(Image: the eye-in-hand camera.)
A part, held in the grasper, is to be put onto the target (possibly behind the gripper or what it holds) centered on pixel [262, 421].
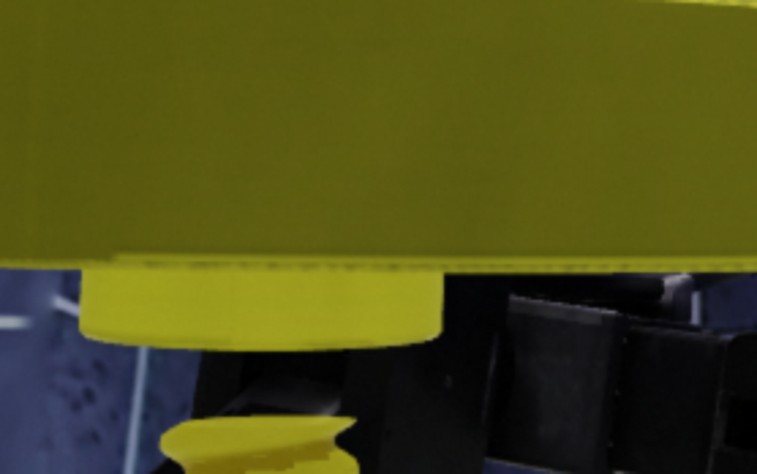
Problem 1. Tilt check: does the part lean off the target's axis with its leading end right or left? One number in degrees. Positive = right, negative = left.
-1

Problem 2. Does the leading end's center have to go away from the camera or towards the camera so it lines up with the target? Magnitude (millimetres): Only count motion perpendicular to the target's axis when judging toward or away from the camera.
Unclear from this view: probably between 13.0 mm towards and 6.0 mm away. A closer look or another angle would help.

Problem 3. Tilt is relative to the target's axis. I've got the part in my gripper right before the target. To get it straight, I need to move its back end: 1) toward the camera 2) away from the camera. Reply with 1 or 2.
2

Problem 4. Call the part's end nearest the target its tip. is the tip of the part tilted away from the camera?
yes
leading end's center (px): (263, 333)
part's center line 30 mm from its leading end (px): (274, 77)
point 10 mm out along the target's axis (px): (265, 331)
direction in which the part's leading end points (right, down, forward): [-0.02, 1.00, -0.09]
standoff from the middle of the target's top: 9.6 mm
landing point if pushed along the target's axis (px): (261, 417)
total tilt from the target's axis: 4°
